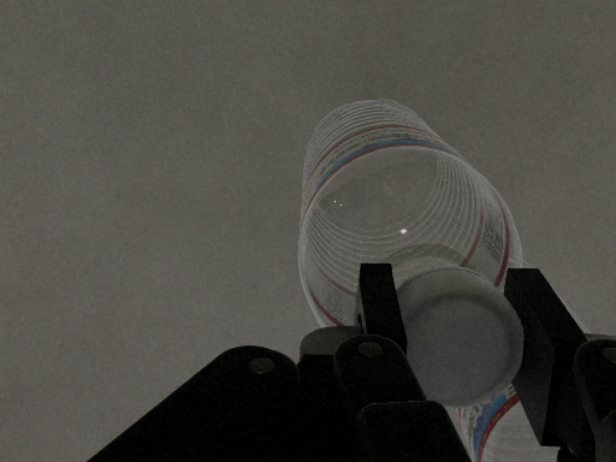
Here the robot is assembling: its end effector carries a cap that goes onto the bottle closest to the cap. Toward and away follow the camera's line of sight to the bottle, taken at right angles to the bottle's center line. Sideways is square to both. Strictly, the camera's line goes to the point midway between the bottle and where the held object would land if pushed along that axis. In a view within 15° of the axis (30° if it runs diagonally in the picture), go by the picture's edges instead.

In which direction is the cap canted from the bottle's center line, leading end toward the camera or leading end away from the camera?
Away
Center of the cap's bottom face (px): (445, 325)
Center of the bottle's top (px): (425, 303)
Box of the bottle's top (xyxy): [365, 245, 486, 358]
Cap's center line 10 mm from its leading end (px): (454, 341)
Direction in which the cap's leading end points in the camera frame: [0.01, -0.20, 0.98]
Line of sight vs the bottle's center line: 23.6°
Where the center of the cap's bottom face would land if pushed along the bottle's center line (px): (434, 300)
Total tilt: 4.6°
